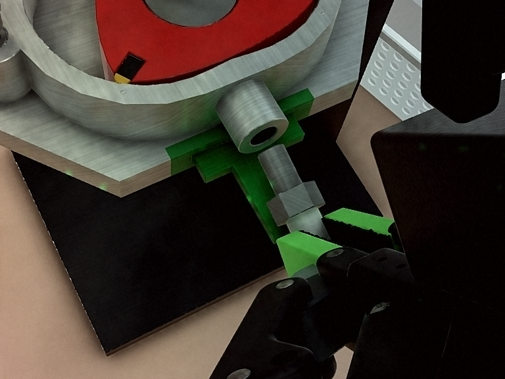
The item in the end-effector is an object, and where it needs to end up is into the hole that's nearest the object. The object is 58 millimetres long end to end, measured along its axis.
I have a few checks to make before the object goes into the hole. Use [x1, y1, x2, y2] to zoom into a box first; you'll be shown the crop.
[180, 100, 340, 260]
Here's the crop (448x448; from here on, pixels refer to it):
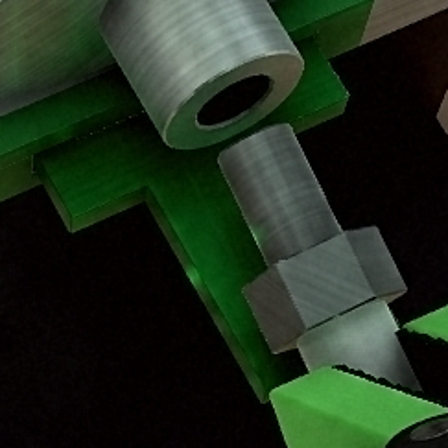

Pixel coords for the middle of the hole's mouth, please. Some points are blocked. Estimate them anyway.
(234, 101)

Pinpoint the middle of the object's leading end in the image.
(252, 140)

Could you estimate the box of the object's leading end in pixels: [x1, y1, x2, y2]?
[215, 121, 289, 159]

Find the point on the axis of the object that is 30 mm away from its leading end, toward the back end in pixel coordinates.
(358, 359)

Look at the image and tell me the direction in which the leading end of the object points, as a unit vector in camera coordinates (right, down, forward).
[-0.42, -0.89, 0.15]

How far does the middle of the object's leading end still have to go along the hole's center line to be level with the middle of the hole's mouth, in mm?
6 mm

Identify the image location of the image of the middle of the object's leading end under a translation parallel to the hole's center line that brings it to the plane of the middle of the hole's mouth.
(230, 104)

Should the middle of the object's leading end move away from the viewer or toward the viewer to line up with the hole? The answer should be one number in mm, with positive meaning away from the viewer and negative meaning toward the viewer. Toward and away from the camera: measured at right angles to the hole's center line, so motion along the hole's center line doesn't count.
0

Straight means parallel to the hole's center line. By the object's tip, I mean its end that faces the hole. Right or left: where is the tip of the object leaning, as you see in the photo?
right

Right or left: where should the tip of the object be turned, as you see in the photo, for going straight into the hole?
left

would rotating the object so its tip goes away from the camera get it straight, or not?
yes

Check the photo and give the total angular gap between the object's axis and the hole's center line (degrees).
10°
